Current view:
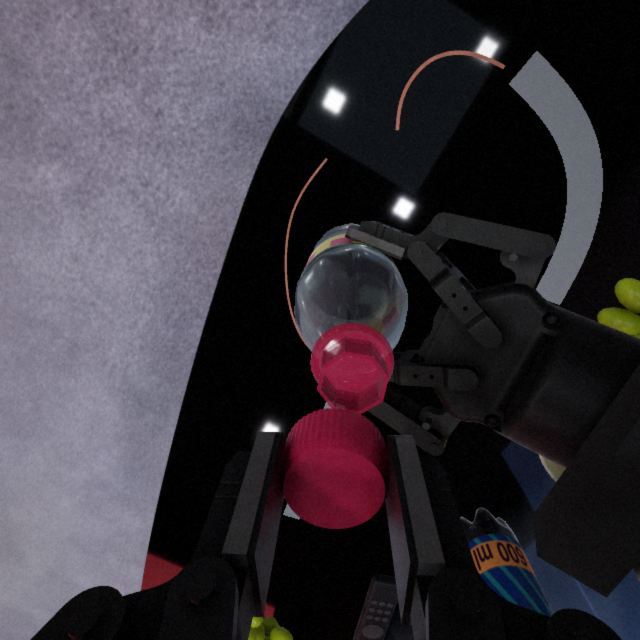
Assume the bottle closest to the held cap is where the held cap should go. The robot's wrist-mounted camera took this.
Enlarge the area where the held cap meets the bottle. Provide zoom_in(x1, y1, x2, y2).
zoom_in(220, 330, 440, 550)
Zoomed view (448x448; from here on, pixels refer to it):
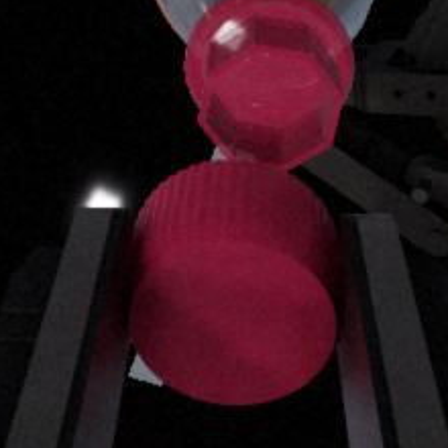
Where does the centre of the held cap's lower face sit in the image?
[234, 245]
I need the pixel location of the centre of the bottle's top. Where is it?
[270, 109]
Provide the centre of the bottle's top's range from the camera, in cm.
13.6 cm
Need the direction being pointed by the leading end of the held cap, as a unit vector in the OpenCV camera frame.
[0.06, -0.34, 0.94]
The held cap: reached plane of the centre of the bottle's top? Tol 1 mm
No
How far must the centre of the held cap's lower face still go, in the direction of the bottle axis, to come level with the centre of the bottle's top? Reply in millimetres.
21.0 mm
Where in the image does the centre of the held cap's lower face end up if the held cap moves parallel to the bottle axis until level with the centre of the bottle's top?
[237, 166]
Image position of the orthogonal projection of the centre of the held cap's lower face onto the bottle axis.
[273, 182]
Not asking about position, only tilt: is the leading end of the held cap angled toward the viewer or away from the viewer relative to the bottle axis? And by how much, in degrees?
Toward, 0.3°
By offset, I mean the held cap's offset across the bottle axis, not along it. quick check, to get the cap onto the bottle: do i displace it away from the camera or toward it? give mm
toward the camera, 11.2 mm
